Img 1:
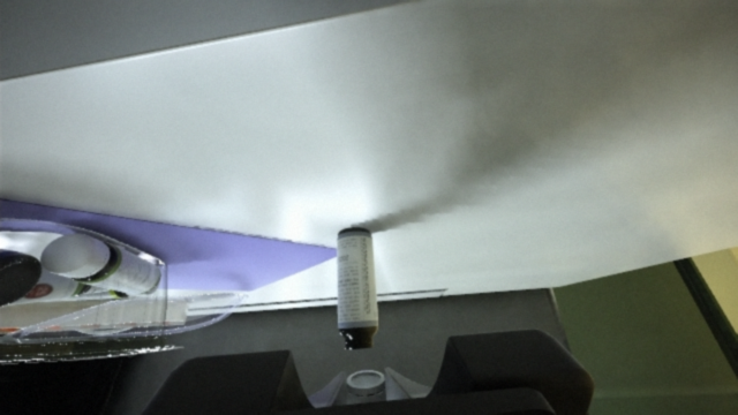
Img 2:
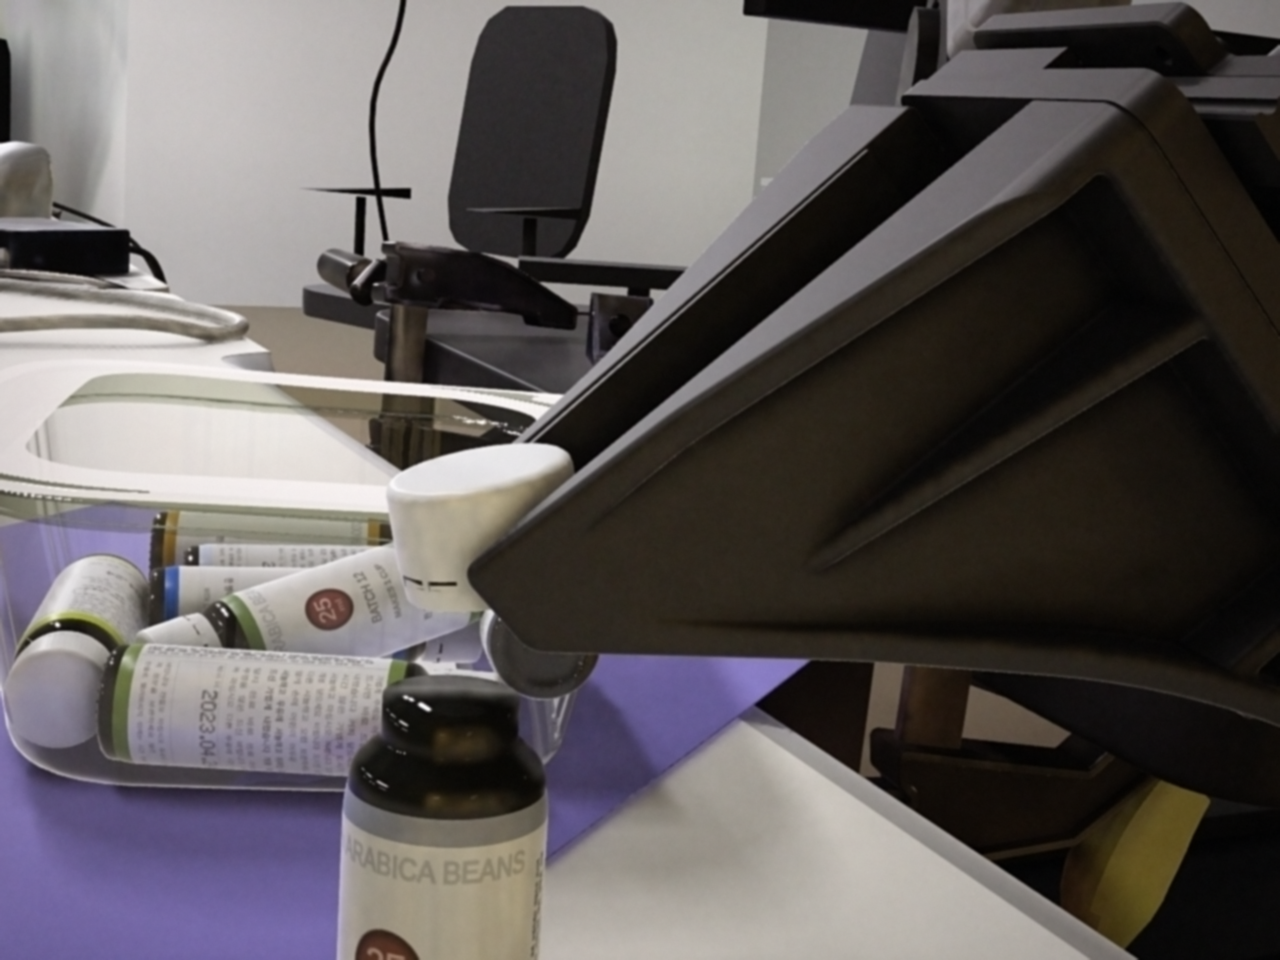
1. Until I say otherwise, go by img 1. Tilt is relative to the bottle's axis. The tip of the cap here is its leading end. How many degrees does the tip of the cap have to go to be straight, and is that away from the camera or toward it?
13°, away from the camera
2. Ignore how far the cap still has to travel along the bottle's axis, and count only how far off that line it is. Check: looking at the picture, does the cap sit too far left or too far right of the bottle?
Too far right
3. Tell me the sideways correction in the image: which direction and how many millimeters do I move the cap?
Left, 2.9 mm
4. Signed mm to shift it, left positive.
2.9 mm
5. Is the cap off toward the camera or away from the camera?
toward the camera
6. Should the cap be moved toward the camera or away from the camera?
away from the camera
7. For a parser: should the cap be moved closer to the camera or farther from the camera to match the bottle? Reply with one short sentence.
It should be moved farther from the camera.
